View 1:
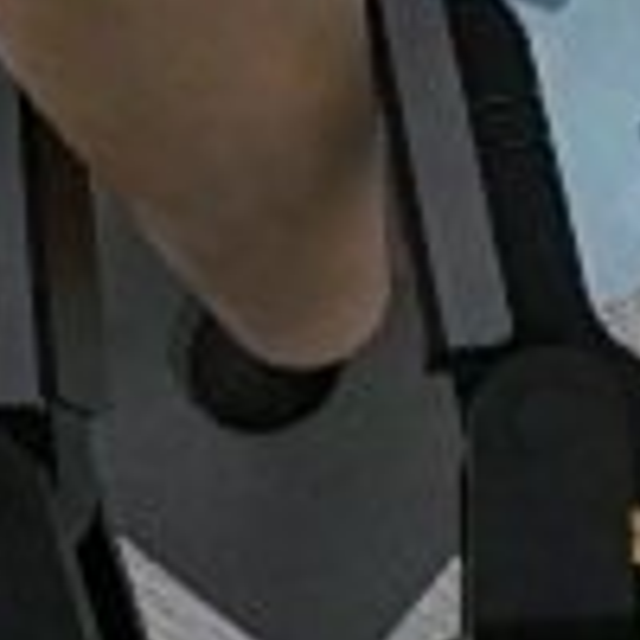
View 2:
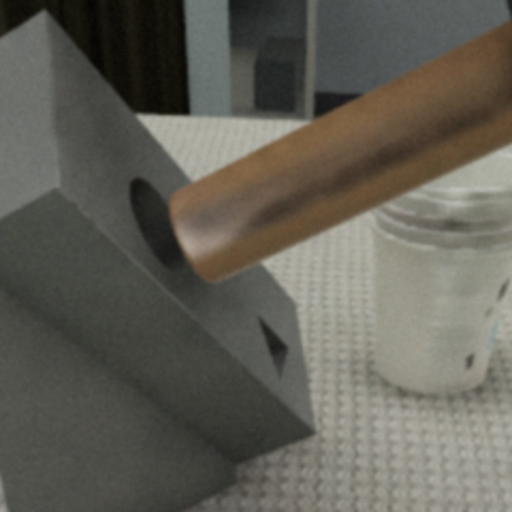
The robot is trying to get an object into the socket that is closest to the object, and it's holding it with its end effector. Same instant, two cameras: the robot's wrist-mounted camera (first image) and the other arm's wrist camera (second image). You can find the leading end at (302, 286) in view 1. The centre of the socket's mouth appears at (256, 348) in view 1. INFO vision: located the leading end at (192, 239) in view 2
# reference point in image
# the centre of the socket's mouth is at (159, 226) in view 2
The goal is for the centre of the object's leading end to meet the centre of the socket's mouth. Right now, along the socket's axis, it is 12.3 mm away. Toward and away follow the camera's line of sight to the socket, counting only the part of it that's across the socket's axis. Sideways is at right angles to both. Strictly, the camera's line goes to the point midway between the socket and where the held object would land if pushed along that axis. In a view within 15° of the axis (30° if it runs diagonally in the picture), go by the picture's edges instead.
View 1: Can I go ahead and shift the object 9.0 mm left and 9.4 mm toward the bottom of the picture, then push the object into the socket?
Yes. It's already straight, so go ahead.

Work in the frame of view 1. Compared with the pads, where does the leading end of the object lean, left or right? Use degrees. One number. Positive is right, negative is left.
-0.2
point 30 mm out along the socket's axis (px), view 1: (237, 326)
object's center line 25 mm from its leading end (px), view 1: (291, 260)
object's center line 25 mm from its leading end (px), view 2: (261, 205)
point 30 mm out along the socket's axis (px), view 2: (238, 185)
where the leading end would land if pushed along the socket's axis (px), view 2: (160, 255)
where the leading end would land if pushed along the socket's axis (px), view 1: (307, 296)

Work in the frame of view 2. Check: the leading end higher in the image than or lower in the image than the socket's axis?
lower

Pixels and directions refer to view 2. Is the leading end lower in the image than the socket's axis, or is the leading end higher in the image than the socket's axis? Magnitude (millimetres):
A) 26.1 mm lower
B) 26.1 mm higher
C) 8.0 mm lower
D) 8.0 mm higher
C

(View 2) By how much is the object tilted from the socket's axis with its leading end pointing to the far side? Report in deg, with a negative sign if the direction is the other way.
-0.1
